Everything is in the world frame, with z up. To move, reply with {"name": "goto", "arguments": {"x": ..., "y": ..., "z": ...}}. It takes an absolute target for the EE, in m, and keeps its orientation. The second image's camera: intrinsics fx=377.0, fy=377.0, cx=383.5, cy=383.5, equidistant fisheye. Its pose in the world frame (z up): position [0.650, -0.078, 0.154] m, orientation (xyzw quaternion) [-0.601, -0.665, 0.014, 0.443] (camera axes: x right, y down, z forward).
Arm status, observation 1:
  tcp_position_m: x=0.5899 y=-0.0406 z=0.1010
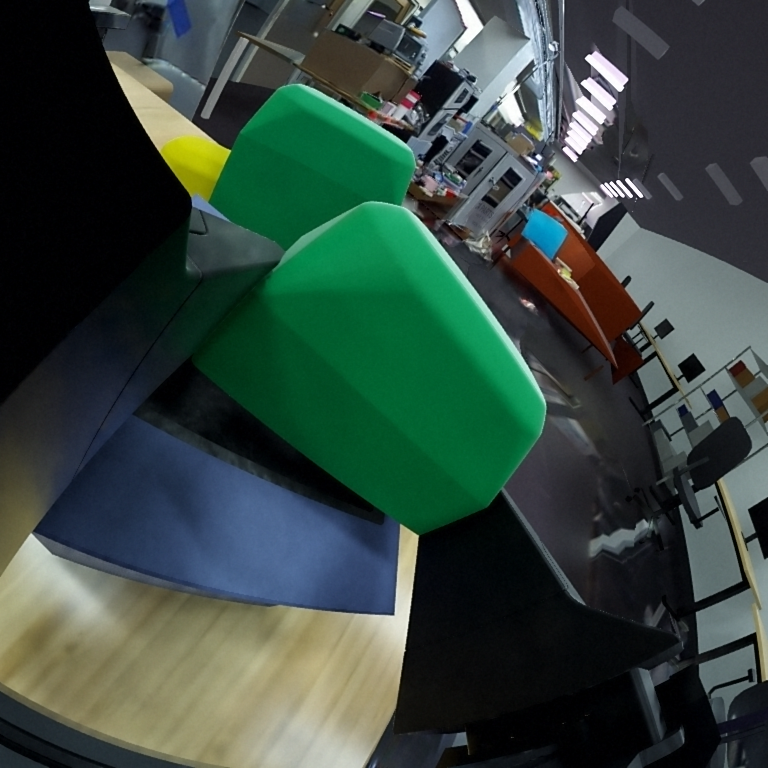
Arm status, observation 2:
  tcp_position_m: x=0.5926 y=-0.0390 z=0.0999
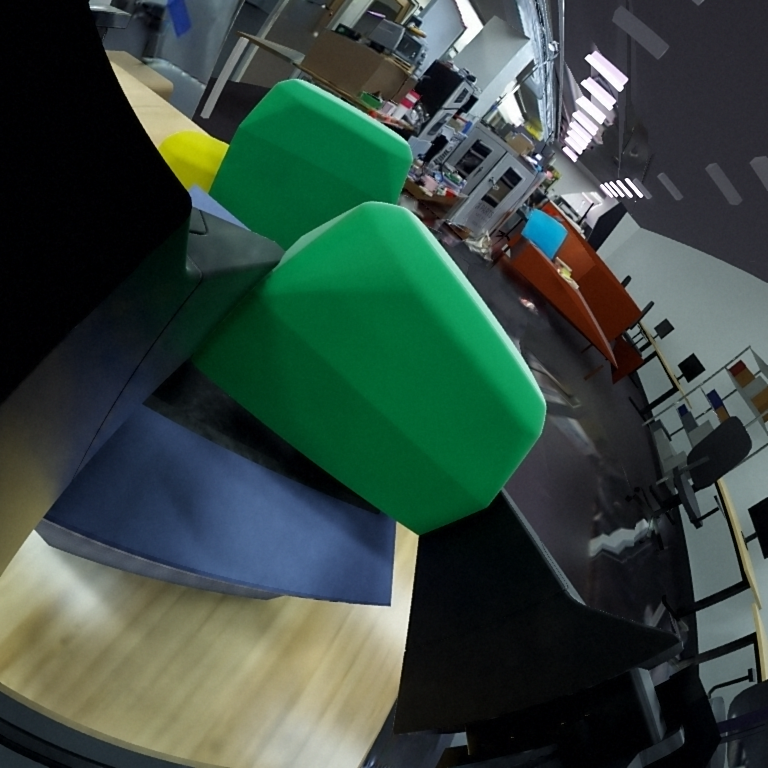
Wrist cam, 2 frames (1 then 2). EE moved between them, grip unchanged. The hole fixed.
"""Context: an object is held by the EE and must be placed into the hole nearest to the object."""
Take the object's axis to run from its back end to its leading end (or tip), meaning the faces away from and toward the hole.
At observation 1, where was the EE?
x=0.5899 y=-0.0406 z=0.1010
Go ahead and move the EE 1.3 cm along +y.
{"name": "goto", "arguments": {"x": 0.5926, "y": -0.0260, "z": 0.0999}}
